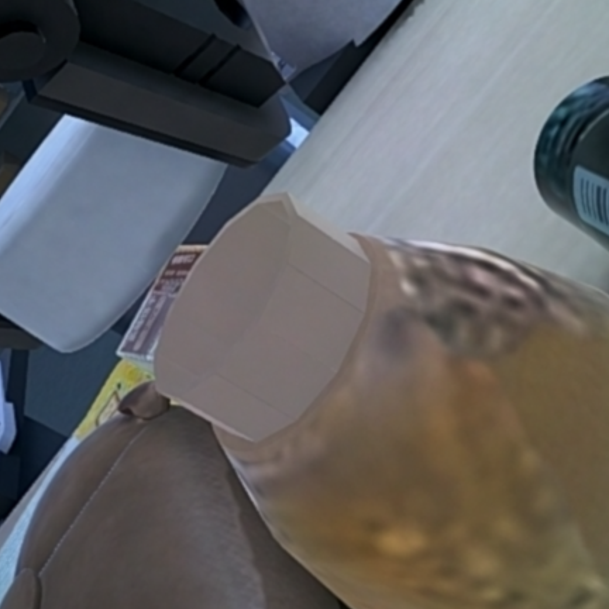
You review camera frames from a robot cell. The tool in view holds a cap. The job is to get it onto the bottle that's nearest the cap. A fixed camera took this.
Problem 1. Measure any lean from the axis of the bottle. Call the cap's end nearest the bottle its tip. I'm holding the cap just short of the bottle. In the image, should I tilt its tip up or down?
Up

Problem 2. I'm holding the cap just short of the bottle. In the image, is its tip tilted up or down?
Down

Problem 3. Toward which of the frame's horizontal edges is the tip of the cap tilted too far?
Toward the bottom edge

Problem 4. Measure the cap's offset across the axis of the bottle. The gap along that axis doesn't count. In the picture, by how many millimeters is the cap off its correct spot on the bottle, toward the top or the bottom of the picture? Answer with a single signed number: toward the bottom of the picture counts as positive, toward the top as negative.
-1.4 mm

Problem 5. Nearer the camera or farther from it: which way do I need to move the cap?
Farther from it.

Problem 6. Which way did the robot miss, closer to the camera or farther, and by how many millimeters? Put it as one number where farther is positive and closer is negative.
-1.1 mm

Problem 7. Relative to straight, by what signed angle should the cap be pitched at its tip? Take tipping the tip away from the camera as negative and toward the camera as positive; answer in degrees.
-4.4°

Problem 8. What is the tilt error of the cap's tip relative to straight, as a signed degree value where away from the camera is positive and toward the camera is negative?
-4.4°
